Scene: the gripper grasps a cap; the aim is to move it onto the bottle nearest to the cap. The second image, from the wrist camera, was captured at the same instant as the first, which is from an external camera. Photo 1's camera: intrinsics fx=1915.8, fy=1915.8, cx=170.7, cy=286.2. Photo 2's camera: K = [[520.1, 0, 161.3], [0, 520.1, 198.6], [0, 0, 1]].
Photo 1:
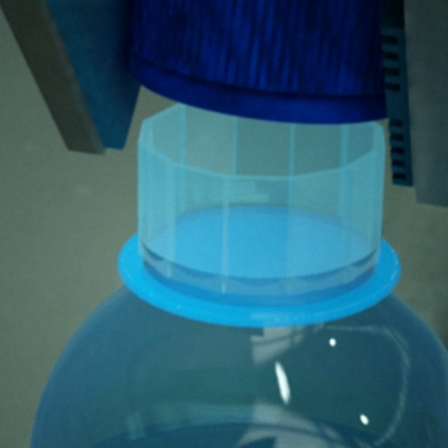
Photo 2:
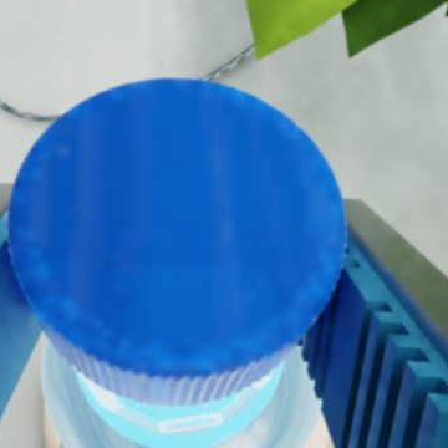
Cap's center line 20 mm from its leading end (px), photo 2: [177, 199]
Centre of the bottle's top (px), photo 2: [172, 307]
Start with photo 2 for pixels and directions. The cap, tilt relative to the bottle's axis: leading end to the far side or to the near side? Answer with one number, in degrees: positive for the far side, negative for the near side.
-5.0
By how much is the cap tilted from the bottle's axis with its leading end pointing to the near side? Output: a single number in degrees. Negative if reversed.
5.0
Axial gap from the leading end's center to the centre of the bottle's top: 0.55 cm
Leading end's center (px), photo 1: [269, 86]
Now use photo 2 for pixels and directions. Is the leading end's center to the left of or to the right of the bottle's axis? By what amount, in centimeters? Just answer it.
Right, 0.09 cm
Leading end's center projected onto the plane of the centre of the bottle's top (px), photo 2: [173, 276]
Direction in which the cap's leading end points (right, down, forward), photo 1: [-0.10, 0.93, 0.34]
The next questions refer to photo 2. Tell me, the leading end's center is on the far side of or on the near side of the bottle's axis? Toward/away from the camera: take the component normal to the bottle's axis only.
Far side
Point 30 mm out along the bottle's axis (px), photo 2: [160, 241]
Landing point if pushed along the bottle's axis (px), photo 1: [268, 123]
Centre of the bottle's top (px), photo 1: [261, 134]
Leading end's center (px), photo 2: [171, 266]
